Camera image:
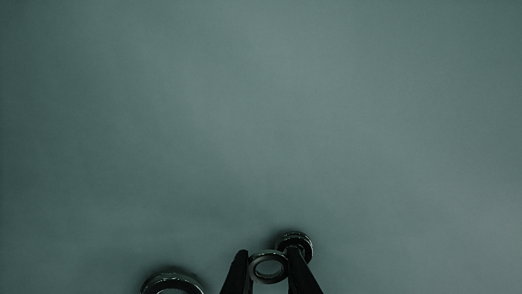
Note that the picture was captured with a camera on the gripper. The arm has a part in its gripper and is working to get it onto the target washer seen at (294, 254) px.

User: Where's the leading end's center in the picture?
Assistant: [268, 265]
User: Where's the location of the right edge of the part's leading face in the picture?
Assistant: [291, 262]
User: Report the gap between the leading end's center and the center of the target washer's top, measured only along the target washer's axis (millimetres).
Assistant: 16.3
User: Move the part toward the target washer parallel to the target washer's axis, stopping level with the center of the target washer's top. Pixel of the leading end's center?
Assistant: [266, 240]
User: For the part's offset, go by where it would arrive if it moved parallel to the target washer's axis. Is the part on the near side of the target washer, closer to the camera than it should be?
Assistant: Yes
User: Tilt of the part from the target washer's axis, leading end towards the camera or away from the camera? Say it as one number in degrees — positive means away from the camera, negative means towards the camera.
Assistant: -11
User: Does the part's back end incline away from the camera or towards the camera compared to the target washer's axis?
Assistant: Away
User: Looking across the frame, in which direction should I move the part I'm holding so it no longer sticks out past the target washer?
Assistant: To the right.
